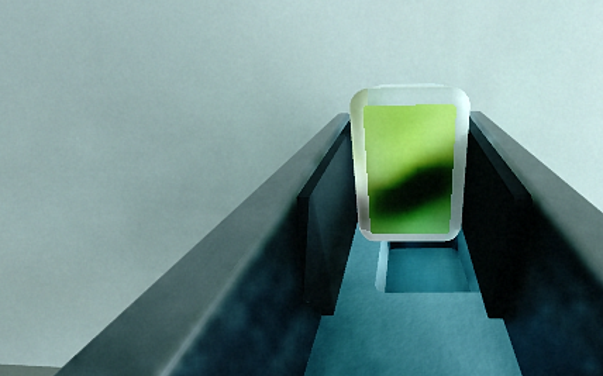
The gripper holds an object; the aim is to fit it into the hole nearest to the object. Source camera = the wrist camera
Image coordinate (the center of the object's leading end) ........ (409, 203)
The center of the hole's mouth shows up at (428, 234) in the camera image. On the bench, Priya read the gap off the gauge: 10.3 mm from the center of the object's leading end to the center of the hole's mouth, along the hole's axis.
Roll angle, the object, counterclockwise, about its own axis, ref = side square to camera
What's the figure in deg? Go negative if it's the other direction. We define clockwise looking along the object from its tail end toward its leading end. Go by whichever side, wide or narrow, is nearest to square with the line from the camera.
0
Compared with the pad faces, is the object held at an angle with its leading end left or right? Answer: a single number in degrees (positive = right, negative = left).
0
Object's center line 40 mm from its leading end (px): (408, 96)
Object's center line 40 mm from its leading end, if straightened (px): (407, 96)
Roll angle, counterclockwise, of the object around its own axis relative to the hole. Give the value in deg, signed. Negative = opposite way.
-1
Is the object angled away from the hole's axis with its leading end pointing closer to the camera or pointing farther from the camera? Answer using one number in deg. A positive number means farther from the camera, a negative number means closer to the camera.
1
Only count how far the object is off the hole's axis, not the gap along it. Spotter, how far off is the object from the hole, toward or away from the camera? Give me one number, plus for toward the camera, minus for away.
-5.8 mm
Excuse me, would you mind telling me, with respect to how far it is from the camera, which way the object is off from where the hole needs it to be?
Too far from the camera
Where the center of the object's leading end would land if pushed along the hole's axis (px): (409, 227)
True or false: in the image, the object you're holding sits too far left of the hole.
True
